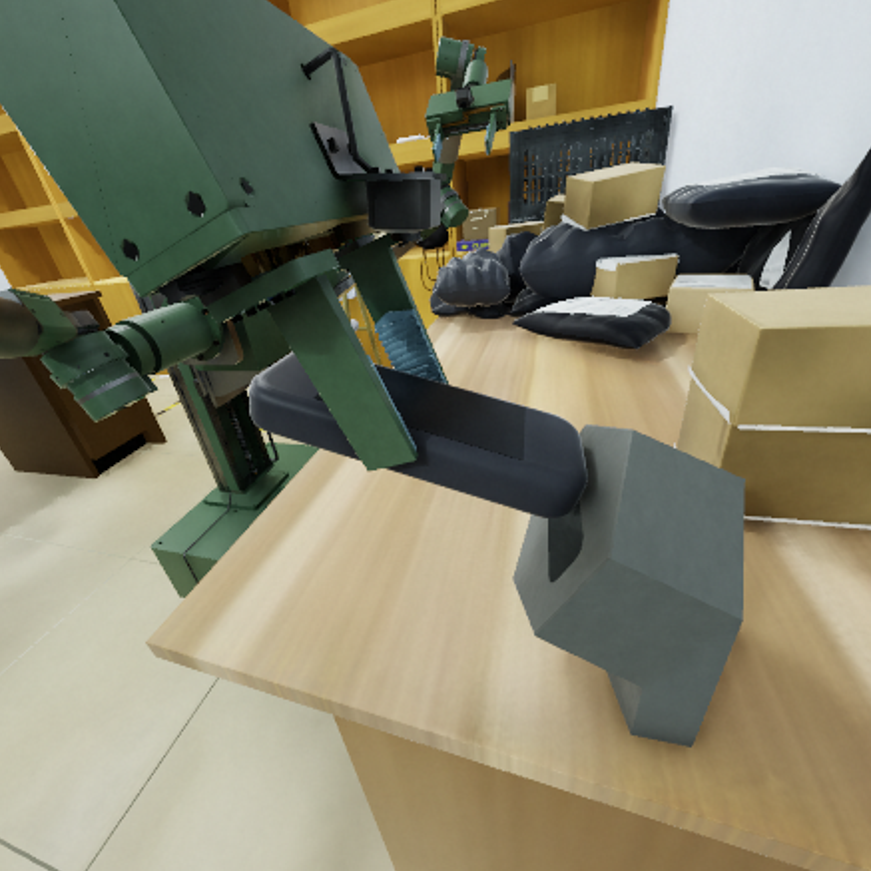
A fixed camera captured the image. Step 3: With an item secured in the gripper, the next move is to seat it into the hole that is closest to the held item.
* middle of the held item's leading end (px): (578, 469)
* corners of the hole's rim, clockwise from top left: (574, 455), (584, 549), (548, 589), (547, 492)
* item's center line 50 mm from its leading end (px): (476, 439)
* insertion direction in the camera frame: [0.91, 0.41, -0.05]
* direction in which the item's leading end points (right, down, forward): [0.95, 0.28, -0.11]
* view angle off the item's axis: 74°
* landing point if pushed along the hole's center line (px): (585, 473)
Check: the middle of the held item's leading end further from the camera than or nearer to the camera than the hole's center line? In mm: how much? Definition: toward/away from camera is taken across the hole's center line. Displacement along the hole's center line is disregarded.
Unclear from this view: somewhere between 9 mm nearer and 2 mm further. I'd look again from closer, or from another side.
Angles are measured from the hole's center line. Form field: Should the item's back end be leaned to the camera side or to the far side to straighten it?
The back end should be leaned 4° to the camera side.
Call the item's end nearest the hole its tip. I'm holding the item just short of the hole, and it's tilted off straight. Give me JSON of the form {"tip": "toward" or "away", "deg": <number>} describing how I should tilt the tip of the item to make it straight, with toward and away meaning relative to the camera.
{"tip": "away", "deg": 4}
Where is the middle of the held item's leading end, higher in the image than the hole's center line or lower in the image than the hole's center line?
higher
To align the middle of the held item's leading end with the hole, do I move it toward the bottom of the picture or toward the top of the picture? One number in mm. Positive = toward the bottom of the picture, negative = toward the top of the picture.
23
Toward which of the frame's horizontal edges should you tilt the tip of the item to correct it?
Toward the bottom edge
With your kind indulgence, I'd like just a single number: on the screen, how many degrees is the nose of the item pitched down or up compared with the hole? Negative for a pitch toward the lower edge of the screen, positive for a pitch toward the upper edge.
+8°
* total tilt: 9°
